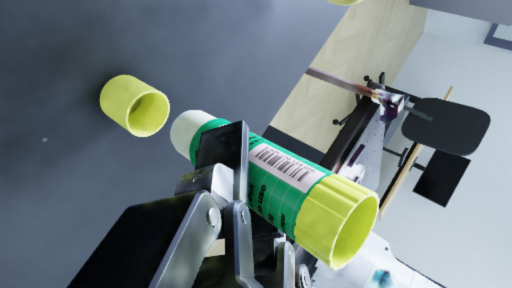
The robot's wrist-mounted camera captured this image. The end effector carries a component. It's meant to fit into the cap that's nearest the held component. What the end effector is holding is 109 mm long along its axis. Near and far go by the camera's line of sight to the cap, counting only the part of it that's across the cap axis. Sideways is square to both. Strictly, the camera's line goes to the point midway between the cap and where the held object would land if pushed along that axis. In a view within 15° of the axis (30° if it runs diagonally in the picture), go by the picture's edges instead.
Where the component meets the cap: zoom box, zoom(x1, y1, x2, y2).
zoom(110, 20, 370, 280)
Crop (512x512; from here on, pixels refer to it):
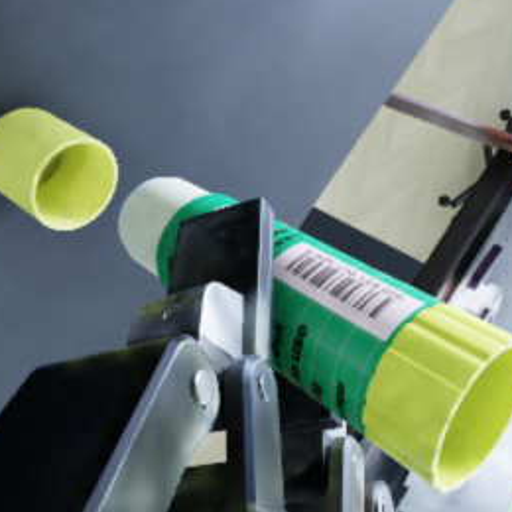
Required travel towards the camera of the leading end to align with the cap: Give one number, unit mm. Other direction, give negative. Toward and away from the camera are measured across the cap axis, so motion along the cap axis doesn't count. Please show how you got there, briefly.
Leading end at (155, 217), cap at (76, 185)
Gap along the axis ≈ 28.2 mm
Pushed straight in, it lands at (96, 180)
Its miss has a component of 13.4 px away from the camera
Scale that way ≈ 2.47 px/mm
Offset = 13.4 / 2.47 = 5.4 mm
=> 5.4
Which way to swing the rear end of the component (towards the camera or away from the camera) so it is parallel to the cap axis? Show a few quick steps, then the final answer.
If it were straight, the component would be seen about 50° from end-on
It's seen about 37° from end-on
Its rear end leans 50 - 37 = 13° towards the camera, so its leading end points away from the camera
=> away
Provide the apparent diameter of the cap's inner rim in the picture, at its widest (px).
91 px
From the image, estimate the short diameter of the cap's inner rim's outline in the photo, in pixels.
69 px
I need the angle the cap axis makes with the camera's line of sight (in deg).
43°
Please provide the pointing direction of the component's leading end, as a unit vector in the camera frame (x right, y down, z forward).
[-0.67, -0.35, 0.65]
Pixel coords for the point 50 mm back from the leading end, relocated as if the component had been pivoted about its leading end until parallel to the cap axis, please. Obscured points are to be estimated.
(286, 298)
